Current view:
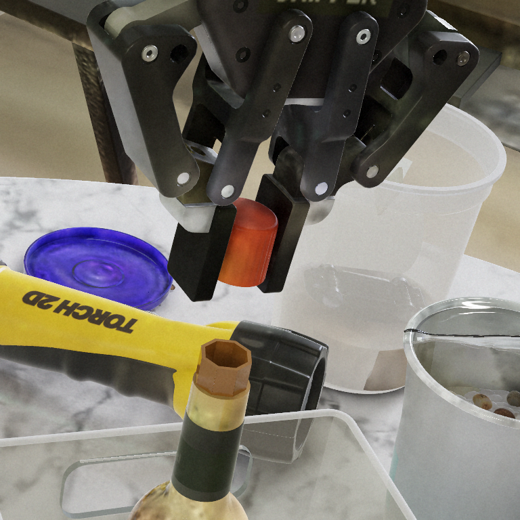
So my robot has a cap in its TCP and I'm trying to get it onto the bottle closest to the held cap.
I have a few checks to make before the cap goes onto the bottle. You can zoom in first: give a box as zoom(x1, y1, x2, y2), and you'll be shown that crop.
zoom(80, 170, 340, 430)
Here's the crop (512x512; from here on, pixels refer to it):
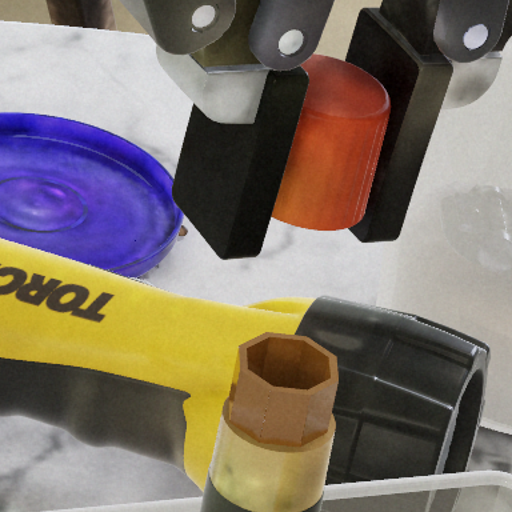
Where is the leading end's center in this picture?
(299, 193)
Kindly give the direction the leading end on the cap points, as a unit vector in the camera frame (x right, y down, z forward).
[-0.28, 0.83, 0.49]
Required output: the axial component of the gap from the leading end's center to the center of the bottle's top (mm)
32.2 mm
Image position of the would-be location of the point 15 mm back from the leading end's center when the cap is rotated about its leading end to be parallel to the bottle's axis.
(314, 120)
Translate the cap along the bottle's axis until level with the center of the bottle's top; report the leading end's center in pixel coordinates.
(268, 344)
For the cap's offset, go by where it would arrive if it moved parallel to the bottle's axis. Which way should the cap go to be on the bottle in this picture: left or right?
right
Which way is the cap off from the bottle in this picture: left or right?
left
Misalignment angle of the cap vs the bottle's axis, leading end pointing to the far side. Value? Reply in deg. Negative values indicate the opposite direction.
-2
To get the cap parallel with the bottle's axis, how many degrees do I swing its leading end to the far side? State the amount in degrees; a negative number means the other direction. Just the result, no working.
2
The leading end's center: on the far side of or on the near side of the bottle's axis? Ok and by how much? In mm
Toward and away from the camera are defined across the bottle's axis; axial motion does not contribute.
Far side, 4.5 mm
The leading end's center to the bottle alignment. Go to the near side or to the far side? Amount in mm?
Near side, 4.5 mm
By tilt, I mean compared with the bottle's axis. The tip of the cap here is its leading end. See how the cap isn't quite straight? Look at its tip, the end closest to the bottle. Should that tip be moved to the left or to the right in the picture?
Right
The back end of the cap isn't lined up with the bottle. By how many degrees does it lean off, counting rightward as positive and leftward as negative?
+6°
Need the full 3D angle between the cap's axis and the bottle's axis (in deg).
6°
